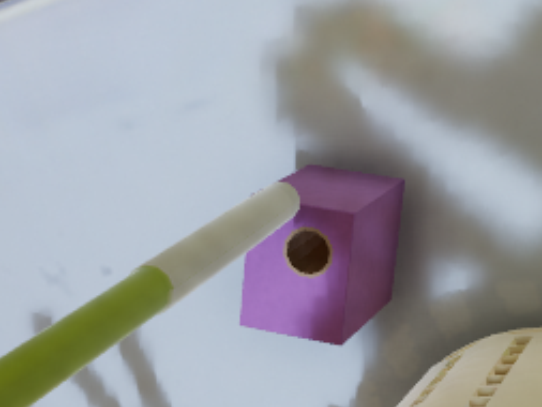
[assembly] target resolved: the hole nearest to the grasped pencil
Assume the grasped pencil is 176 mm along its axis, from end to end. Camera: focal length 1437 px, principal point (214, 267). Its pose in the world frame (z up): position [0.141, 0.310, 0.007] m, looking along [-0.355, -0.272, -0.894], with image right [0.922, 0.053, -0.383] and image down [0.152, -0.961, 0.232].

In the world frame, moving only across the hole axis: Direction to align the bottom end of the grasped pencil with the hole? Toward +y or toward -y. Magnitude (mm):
-y, 15 mm
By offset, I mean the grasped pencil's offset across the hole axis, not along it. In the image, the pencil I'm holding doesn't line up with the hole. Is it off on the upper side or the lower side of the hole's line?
upper
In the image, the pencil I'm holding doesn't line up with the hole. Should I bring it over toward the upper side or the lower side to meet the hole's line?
lower
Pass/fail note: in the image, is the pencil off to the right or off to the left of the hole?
Off to the right
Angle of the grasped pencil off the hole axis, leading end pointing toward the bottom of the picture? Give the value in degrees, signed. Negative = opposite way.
-1
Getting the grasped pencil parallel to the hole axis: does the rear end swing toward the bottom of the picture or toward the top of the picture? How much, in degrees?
Up, 1 degree
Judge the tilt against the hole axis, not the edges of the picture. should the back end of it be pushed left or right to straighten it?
left
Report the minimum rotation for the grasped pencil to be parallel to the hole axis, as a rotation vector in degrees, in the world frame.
[-1, -2, 0]
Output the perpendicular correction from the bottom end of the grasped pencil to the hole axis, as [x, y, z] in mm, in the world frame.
[-1.1, -15.1, 0.0]
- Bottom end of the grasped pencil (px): (283, 199)
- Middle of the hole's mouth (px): (307, 252)
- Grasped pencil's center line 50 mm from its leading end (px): (181, 268)
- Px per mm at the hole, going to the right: 4.7
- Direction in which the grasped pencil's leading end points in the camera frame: [0.36, -0.26, 0.90]
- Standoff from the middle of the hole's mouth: 20 mm
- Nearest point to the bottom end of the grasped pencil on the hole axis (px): (272, 276)
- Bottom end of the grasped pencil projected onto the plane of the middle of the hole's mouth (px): (318, 179)
